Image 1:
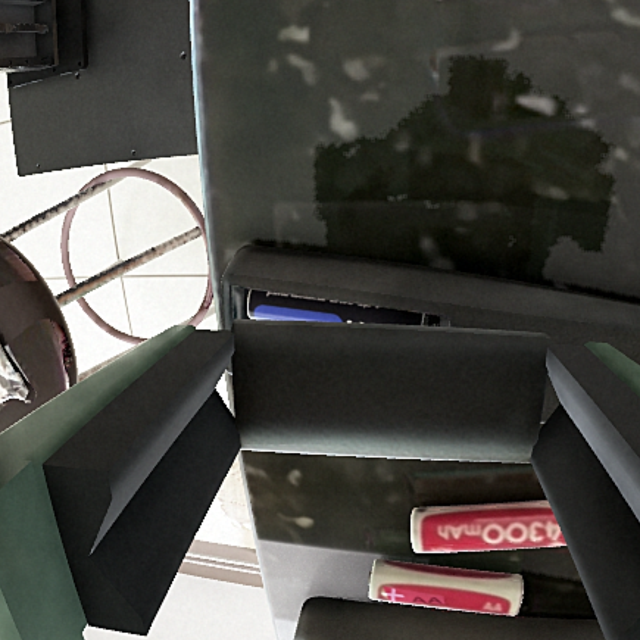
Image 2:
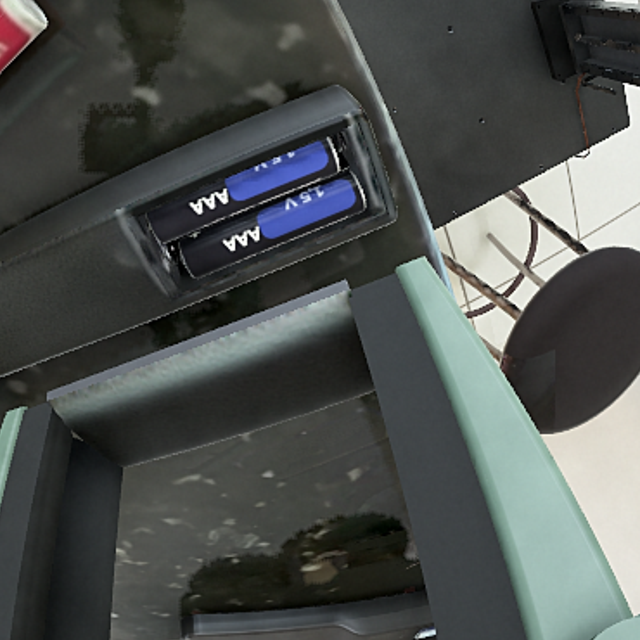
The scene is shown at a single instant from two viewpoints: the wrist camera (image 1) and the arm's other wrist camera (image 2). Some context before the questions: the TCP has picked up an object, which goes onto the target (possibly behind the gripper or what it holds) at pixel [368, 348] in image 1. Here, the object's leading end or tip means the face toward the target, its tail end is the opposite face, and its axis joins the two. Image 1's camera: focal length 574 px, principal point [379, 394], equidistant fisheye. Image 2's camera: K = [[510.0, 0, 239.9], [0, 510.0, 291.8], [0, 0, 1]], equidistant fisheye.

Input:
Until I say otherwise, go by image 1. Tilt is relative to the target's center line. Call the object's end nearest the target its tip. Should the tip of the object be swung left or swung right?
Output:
It should be swung right.
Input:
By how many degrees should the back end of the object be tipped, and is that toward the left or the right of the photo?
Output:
4°, toward the left.
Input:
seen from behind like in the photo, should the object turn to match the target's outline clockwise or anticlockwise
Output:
clockwise
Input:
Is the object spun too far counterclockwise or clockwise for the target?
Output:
Counterclockwise
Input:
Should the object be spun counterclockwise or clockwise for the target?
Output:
Clockwise
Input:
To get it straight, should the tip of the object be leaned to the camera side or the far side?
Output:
Lean it 10° to the camera side.
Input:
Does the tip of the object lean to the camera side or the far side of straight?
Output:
It leans to the far side, by 10°.
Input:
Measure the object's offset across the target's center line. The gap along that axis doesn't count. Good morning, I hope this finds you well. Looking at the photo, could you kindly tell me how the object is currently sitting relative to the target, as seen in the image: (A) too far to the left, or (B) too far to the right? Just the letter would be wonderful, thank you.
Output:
B
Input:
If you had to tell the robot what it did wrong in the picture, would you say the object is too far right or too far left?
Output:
I'd say it's too far right.
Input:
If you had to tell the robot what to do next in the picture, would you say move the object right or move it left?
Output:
I'd say move it left.
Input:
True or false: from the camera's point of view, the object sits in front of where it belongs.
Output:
True
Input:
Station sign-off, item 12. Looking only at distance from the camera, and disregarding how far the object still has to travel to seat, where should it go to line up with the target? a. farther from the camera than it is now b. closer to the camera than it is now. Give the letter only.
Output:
a
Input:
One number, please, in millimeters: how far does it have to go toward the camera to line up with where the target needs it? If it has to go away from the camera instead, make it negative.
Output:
-11.7 mm
